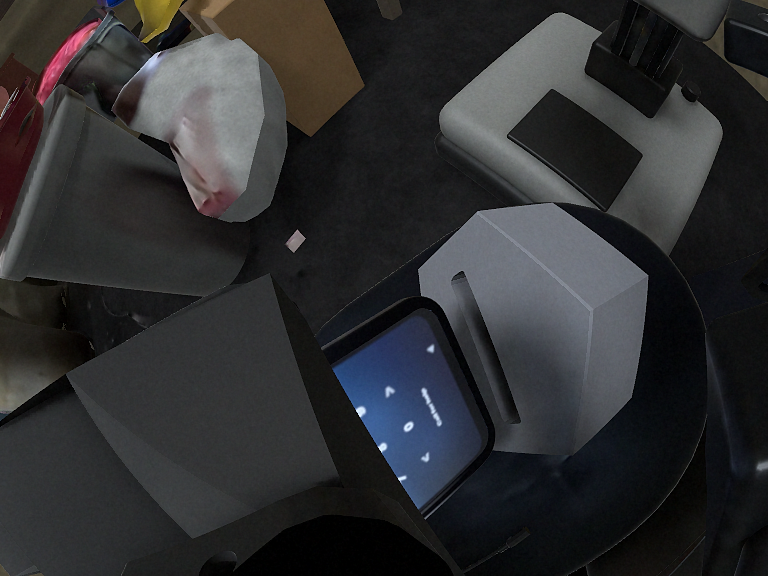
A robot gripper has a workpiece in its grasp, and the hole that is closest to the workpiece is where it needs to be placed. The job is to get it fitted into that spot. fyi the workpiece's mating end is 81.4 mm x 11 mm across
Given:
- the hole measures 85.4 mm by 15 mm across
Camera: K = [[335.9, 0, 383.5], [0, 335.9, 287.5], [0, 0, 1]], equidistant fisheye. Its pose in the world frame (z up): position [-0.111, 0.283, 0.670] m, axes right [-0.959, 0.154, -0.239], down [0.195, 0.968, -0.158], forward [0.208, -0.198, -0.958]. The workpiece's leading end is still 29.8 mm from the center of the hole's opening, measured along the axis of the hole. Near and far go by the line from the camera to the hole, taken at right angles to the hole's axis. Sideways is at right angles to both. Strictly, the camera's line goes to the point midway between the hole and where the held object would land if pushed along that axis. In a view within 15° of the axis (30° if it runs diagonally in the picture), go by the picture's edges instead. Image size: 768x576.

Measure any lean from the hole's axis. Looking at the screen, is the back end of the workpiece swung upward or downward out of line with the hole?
downward

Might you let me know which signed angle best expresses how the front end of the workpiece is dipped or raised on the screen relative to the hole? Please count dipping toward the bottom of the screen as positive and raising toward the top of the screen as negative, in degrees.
-15°

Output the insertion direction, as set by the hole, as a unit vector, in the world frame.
[-0.81, -0.16, -0.56]

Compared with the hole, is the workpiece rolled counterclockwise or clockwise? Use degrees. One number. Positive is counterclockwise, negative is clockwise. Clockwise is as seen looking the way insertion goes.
-15

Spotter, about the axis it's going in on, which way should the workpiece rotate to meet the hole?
Counterclockwise

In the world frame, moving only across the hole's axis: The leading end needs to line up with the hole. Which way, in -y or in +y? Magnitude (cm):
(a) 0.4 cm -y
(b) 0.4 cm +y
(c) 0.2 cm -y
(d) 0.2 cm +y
c

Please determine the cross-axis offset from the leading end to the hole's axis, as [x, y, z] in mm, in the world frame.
[12.4, -1.8, -17.4]

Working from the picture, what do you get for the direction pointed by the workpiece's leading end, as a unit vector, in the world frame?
[-0.71, -0.40, -0.58]

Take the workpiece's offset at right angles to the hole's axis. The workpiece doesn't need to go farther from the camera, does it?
Yes, it does.

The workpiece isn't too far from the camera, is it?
No, it isn't.

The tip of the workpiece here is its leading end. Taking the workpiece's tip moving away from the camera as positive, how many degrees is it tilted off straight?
2°

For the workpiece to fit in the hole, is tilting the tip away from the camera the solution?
No

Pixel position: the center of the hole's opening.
(485, 349)

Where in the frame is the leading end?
(465, 371)

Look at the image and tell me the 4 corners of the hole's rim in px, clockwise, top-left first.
(449, 279), (462, 269), (522, 423), (504, 424)

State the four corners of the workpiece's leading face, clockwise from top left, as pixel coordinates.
(426, 303), (441, 300), (499, 432), (483, 428)

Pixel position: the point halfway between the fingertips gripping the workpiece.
(283, 500)

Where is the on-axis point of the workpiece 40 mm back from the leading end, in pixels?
(394, 431)

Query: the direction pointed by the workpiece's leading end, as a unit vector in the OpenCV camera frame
[0.76, -0.43, 0.49]

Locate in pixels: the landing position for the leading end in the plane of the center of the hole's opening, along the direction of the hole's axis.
(514, 349)

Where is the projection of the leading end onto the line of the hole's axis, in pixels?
(439, 369)

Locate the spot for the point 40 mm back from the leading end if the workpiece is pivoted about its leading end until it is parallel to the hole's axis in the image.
(380, 407)
